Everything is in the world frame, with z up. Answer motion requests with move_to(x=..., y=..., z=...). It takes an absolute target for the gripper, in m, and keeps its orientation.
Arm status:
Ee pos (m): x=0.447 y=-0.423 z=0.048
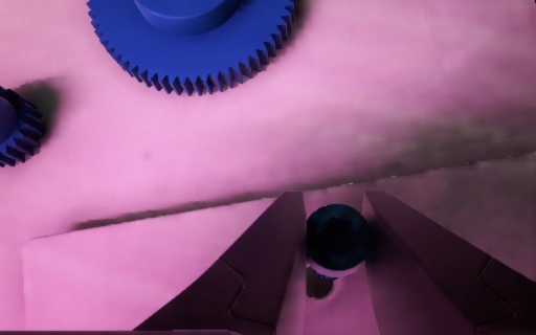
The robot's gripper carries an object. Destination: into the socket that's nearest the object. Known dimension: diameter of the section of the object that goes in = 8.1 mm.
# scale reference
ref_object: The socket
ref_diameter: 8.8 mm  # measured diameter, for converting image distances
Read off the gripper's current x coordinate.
0.447
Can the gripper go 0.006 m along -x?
move_to(x=0.441, y=-0.423, z=0.048)
